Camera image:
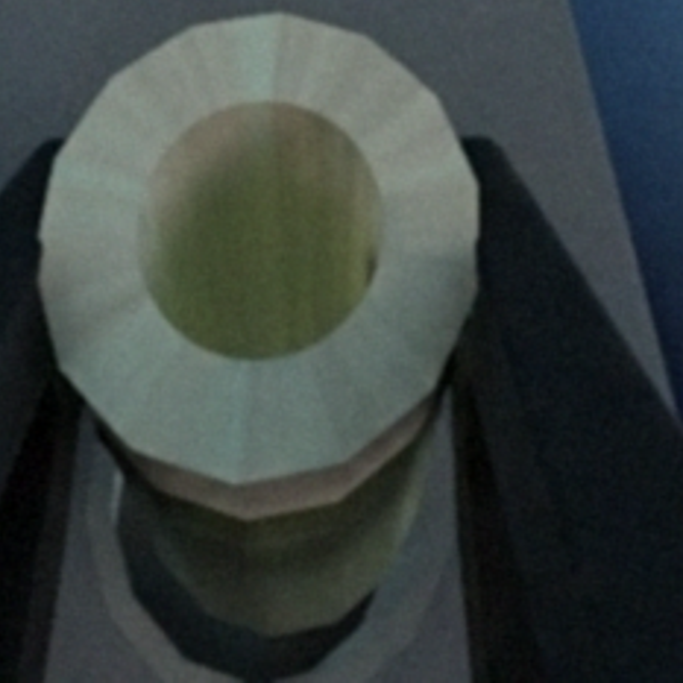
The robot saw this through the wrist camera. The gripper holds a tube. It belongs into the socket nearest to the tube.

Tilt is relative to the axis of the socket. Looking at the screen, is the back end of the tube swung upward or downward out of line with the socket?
upward

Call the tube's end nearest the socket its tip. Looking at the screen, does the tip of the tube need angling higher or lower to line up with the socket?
Higher

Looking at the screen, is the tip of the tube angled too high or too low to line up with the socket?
Too low

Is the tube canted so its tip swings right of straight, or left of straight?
Right

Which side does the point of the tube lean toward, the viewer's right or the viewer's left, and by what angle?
The viewer's right, 6°

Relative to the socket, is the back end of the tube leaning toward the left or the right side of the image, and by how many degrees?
Toward the left side, 6 degrees
